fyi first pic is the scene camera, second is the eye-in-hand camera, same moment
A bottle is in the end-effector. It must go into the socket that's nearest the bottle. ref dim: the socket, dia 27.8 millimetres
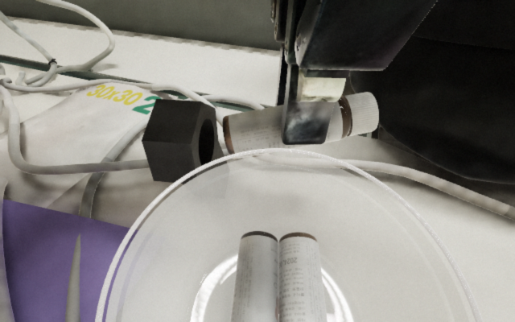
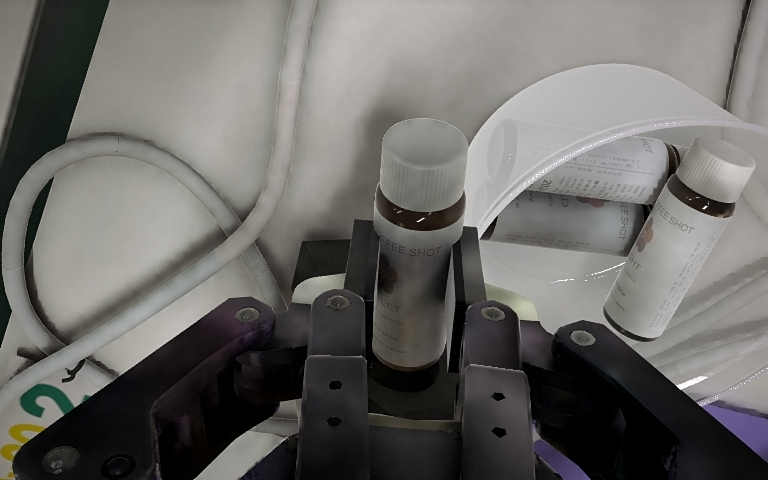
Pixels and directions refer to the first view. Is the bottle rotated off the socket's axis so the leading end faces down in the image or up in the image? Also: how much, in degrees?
down, 14°
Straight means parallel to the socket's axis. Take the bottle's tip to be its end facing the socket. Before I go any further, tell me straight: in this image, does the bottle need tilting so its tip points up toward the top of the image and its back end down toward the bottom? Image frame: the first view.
Yes
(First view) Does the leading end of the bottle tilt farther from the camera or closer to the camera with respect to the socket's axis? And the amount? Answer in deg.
closer, 4°
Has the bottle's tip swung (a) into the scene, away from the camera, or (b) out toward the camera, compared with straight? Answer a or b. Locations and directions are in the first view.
b
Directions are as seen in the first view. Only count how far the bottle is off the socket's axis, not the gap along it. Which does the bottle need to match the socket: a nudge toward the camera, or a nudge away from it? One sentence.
It needs a nudge away from the camera.
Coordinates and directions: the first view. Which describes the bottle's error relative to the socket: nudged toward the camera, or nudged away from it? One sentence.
It's nudged toward the camera.
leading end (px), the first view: (227, 138)
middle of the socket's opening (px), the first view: (207, 143)
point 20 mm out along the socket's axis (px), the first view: (242, 146)
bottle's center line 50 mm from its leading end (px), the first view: (318, 121)
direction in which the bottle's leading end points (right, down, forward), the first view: [-0.98, 0.18, 0.05]
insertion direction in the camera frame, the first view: [-0.99, -0.08, 0.11]
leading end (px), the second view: (407, 343)
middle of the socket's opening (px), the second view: (399, 360)
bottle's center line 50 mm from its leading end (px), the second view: (418, 225)
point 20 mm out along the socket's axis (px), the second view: (415, 315)
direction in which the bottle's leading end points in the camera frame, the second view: [-0.04, 0.73, 0.69]
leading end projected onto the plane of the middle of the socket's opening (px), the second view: (397, 369)
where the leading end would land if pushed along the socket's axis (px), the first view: (206, 136)
